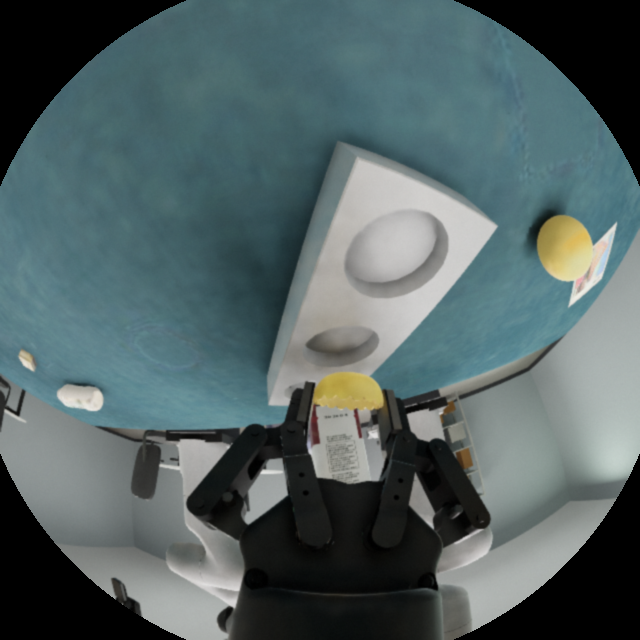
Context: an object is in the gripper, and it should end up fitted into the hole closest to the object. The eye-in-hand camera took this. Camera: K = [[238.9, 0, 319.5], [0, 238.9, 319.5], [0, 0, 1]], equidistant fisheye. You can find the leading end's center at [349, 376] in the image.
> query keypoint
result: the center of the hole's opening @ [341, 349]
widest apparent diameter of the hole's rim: 78 px
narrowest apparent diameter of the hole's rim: 39 px
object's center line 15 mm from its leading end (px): [348, 398]
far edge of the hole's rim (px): [345, 365]
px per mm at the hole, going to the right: 1.6
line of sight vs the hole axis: 60°
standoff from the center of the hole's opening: 13 mm
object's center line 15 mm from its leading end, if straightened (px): [354, 397]
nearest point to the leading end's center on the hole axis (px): [344, 366]
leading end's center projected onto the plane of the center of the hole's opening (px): [346, 361]
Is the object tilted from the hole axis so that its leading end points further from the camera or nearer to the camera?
nearer
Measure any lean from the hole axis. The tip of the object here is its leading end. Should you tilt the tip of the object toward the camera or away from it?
away
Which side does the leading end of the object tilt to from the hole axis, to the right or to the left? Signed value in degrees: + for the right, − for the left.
+15
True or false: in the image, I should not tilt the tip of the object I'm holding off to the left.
False
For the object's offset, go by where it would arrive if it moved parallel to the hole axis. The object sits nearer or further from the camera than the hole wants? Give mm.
Further, 18 mm.
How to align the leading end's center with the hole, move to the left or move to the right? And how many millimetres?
left, 2 mm
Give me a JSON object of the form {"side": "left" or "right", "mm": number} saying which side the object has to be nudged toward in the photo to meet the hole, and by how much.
{"side": "left", "mm": 2}
